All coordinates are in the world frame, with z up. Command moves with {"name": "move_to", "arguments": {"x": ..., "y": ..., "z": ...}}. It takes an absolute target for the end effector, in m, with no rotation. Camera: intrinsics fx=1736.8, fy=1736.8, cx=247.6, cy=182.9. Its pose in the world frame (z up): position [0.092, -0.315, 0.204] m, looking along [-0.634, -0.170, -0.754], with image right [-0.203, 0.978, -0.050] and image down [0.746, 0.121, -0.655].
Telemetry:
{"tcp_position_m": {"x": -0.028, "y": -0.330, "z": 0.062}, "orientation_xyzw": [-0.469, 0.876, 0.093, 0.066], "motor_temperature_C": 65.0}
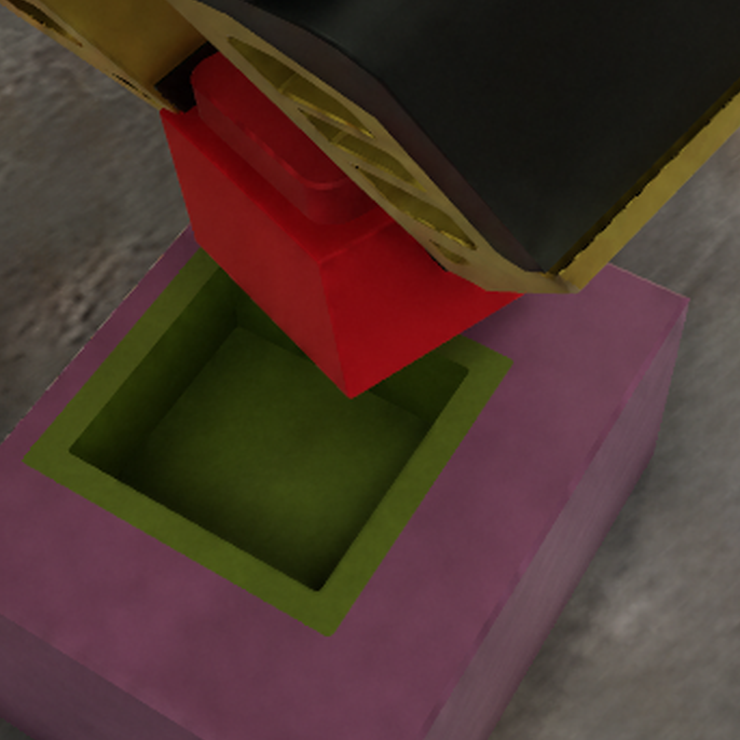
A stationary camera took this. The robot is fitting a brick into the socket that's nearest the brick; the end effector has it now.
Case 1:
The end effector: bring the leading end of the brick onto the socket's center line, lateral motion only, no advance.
{"name": "move_to", "arguments": {"x": -0.014, "y": -0.341, "z": 0.062}}
